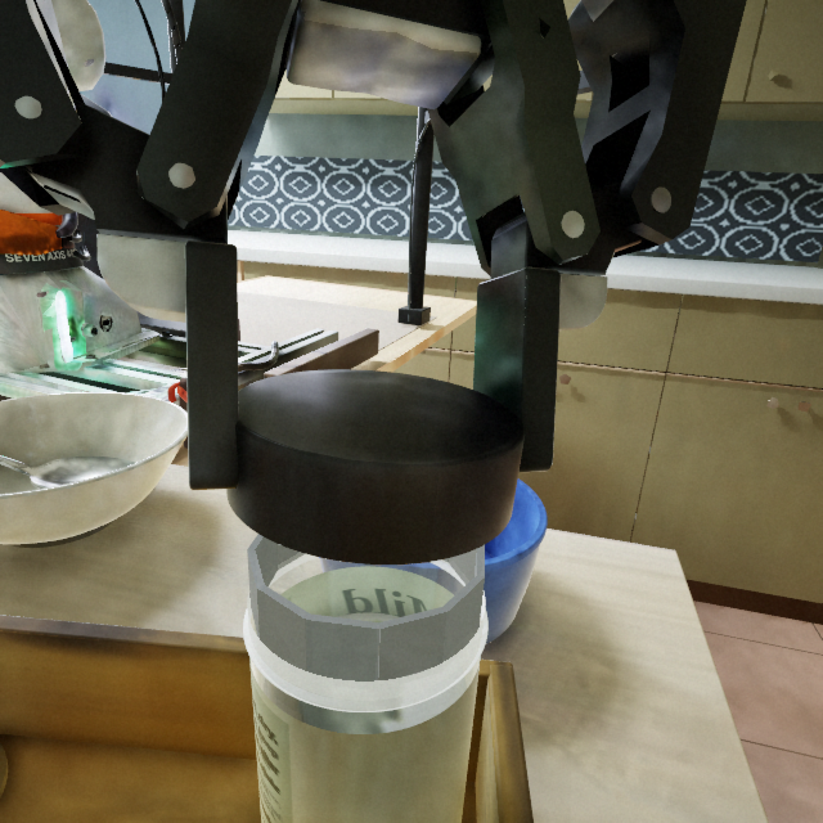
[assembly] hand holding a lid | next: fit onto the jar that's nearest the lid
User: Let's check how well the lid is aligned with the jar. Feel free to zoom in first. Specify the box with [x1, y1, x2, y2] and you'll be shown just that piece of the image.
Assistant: [200, 340, 600, 740]
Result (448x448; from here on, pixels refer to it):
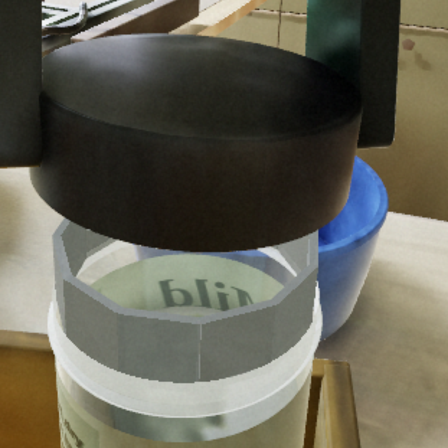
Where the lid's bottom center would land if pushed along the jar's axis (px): (191, 229)

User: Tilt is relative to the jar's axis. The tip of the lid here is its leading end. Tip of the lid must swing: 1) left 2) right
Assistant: 2

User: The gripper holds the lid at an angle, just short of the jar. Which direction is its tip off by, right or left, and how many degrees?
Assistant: Left, 3.0 degrees
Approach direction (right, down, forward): [-0.05, 0.94, 0.34]
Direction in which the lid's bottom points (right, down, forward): [-0.10, 0.94, 0.31]
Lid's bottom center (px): (192, 164)
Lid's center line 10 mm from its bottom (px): (197, 107)
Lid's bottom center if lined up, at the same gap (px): (191, 164)

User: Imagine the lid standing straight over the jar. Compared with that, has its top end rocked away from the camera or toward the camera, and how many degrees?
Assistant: Away from the camera, 1.6 degrees.

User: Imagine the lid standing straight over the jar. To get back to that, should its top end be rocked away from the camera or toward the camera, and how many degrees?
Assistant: Toward the camera, 1.6 degrees.
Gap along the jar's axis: 12.6 mm
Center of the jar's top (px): (189, 230)
